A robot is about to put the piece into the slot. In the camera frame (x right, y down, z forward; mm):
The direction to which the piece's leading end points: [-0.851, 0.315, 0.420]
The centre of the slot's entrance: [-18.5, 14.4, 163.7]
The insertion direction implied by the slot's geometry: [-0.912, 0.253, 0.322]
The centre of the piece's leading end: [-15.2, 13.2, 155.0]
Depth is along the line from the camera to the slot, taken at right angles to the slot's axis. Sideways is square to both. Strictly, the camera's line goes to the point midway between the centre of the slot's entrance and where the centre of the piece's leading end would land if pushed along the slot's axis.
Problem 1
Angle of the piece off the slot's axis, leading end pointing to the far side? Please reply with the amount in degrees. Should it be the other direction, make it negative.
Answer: 6
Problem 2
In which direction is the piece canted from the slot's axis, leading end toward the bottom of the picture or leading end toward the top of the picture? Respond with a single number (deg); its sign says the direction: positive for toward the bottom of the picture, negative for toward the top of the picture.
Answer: 4
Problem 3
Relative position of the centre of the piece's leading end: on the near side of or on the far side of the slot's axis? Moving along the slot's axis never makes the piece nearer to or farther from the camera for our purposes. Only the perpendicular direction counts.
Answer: near side
